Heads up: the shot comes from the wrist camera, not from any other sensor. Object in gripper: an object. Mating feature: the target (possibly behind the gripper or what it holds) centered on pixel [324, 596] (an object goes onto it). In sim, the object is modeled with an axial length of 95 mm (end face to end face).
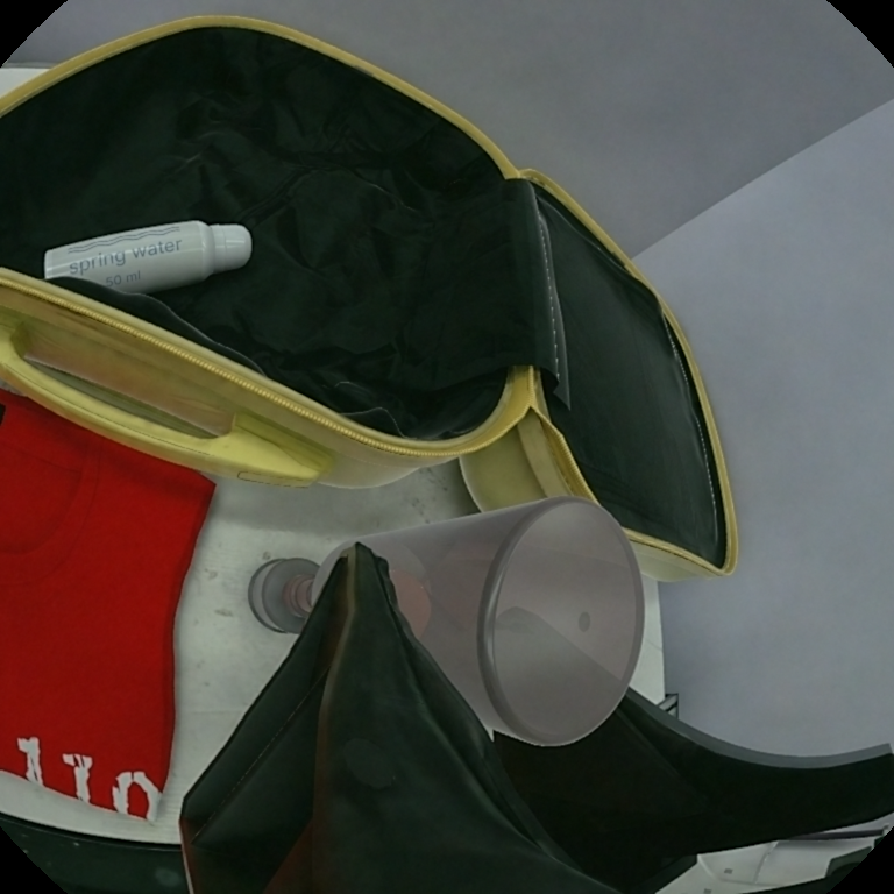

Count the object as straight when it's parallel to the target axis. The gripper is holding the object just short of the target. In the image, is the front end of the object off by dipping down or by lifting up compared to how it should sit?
up
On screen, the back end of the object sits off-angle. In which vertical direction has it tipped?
Down
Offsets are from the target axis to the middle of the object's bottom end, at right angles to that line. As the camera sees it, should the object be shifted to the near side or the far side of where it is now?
the near side
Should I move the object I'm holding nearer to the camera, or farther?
I should move it nearer.
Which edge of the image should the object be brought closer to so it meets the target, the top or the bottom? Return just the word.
top
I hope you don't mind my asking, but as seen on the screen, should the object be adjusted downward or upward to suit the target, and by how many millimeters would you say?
Upward, 1.9 mm
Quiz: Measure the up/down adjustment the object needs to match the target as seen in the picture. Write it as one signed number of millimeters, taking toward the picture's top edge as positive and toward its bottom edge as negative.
+1.9 mm
